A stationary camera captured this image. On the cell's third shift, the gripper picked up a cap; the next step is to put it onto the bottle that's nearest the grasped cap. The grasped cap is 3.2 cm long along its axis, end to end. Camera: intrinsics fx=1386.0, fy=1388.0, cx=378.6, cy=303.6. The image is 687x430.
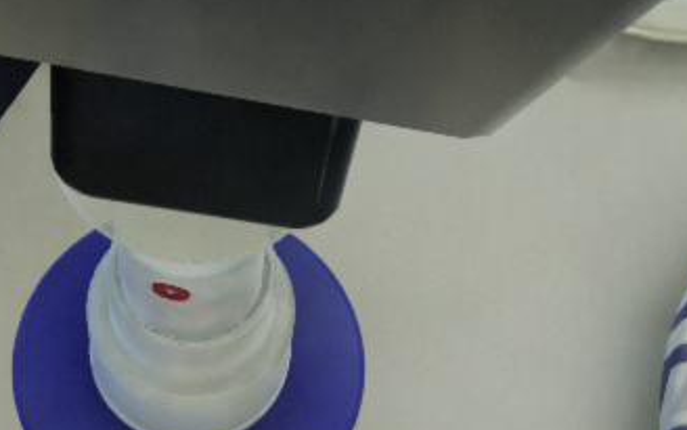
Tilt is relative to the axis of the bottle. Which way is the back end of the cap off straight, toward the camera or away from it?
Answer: Away from the camera, by 10°.
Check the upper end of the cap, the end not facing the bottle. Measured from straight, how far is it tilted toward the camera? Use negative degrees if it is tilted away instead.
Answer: -10°
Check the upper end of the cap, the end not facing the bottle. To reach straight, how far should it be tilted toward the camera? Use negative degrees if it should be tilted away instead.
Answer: 10°
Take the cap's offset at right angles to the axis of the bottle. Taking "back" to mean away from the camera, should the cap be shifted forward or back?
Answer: back
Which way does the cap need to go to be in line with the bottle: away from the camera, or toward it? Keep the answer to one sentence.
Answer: It needs to go away from the camera.
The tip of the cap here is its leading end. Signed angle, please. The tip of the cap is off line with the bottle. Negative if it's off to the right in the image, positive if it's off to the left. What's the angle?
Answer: 6°
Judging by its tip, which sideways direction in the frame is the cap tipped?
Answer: Left
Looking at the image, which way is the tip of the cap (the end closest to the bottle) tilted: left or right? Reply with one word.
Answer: left
